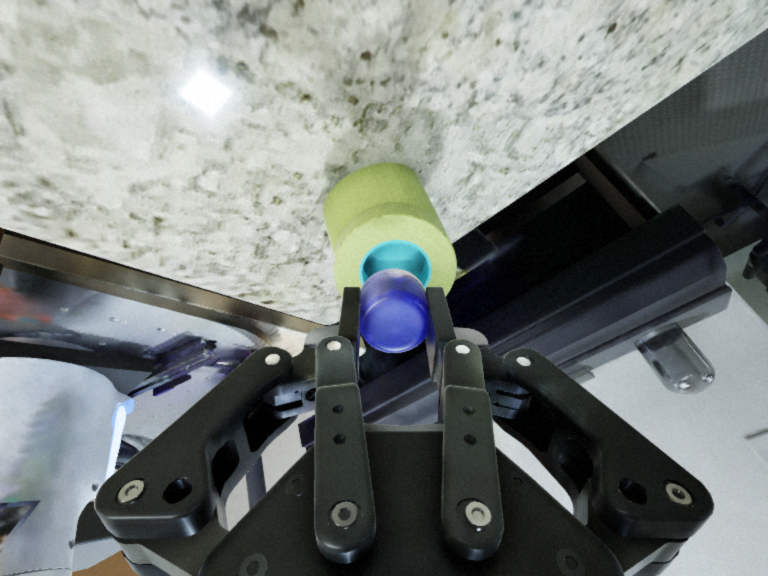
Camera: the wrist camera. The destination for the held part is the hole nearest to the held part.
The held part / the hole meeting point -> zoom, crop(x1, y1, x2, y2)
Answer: crop(310, 190, 510, 390)
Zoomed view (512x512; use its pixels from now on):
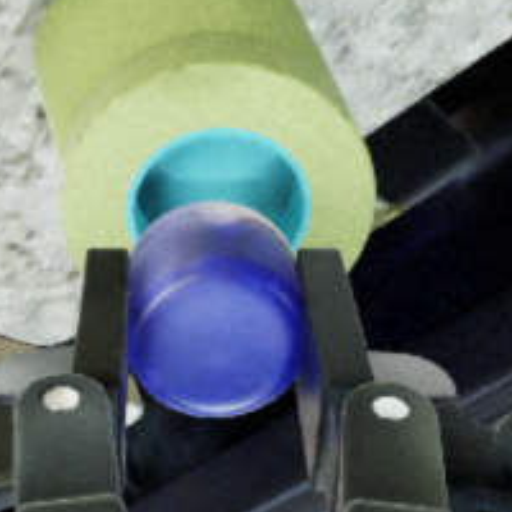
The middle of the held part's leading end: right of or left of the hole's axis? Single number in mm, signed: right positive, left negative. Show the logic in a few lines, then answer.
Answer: Leading end at (211, 279), hole at (219, 212)
Gap along the axis ≈ 29.0 mm
Pushed straight in, it lands at (202, 199)
Its miss has a component of 15.2 px left
Scale that way ≈ 4.88 px/mm
Offset = 15.2 / 4.88 = 3.1 mm
Answer: -3.1
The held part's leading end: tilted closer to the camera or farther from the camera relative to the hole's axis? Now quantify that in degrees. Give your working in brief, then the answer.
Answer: If it were straight, the held part would be seen about 34° from end-on
It's seen about 28° from end-on
Its back end leans 34 - 28 = 6° closer to the camera, so its leading end points farther from the camera
Answer: Farther, 6°
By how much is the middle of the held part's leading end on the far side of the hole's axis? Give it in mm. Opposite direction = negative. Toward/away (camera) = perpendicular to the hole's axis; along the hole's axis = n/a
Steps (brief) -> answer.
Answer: Leading end at (211, 279), hole at (219, 212)
Gap along the axis ≈ 29.0 mm
Pushed straight in, it lands at (202, 199)
Its miss has a component of 14.5 px closer to the camera
Scale that way ≈ 4.23 px/mm
Offset = 14.5 / 4.23 = 3.4 mm
Answer: -3.4
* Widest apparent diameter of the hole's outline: 171 px
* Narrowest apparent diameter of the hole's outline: 147 px
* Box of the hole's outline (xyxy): [133, 134, 304, 283]
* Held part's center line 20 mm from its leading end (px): (217, 337)
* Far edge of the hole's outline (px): (227, 282)
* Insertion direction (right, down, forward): [-0.05, -0.53, 0.84]
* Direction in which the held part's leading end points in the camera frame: [-0.03, -0.44, 0.90]
